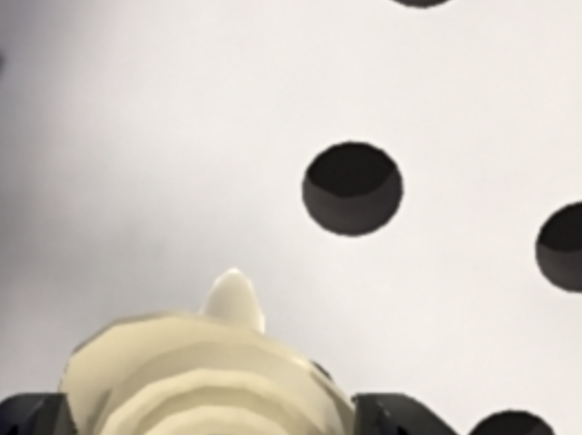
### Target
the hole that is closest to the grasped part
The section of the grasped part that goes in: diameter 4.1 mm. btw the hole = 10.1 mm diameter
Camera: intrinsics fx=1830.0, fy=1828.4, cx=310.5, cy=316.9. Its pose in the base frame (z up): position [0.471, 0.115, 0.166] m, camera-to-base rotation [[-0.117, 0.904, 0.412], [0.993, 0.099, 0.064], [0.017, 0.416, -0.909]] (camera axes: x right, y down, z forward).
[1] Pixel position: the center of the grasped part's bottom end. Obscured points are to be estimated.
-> [234, 267]
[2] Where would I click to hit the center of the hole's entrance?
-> [352, 189]
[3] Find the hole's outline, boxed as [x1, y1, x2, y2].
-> [301, 140, 403, 237]
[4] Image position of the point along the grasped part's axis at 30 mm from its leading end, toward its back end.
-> [222, 431]
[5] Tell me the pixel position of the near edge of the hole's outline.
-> [351, 140]
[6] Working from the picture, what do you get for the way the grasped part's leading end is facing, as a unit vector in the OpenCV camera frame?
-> [-0.01, -0.40, 0.92]
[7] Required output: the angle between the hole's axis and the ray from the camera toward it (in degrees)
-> 21°
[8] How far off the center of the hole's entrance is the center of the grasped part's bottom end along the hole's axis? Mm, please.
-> 32.0 mm
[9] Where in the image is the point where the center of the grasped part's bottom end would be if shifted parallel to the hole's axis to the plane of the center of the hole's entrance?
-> [241, 140]
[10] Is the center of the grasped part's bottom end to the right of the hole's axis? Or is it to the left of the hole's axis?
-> Left
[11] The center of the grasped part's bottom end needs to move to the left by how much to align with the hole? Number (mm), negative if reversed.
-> -10.9
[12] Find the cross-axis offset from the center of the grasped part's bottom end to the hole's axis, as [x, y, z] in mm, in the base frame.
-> [3.9, 11.6, 0.0]
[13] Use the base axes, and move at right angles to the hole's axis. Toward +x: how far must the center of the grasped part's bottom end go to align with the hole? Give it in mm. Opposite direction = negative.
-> 3.9
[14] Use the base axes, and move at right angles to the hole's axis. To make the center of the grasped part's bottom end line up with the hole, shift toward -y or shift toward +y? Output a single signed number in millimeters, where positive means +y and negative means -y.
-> 11.6
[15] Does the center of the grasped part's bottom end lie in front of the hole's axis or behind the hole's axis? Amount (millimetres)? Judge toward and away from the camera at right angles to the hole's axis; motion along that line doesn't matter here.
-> In front, 5.5 mm
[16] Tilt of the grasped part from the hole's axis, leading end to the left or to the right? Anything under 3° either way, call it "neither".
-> neither
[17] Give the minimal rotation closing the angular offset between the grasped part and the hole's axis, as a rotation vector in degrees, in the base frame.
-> [-1, 1, 0]
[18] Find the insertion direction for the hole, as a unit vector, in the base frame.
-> [0.00, 0.00, -1.00]
